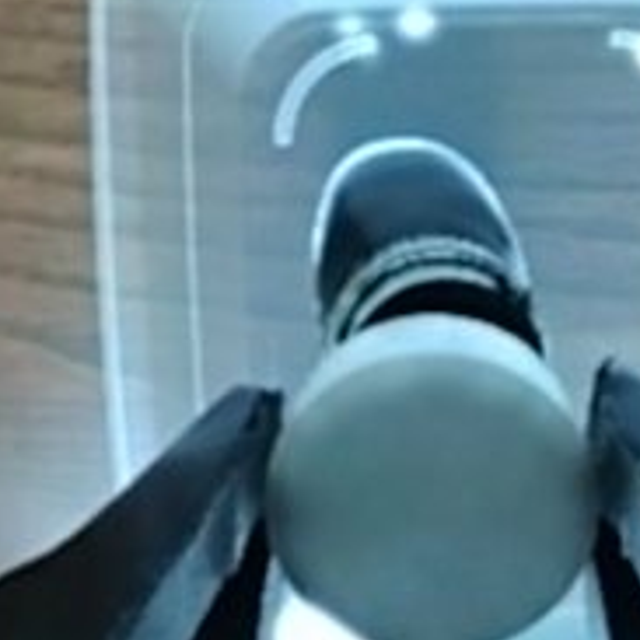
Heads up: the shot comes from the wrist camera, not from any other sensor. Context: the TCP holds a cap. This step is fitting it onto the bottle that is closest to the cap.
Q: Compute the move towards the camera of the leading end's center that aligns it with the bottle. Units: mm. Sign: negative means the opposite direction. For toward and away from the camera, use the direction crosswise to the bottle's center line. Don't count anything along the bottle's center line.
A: +2.1

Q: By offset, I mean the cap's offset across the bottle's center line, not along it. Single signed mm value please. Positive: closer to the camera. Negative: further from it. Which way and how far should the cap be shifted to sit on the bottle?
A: 2.1

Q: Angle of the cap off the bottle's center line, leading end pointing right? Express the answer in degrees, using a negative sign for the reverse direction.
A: +4
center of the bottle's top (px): (446, 377)
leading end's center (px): (432, 460)
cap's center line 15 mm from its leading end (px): (432, 516)
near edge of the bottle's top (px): (418, 281)
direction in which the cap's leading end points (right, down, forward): [0.03, 0.05, 1.00]
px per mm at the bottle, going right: 8.4
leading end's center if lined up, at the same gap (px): (465, 430)
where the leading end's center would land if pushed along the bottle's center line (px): (419, 402)
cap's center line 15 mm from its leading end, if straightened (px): (445, 518)
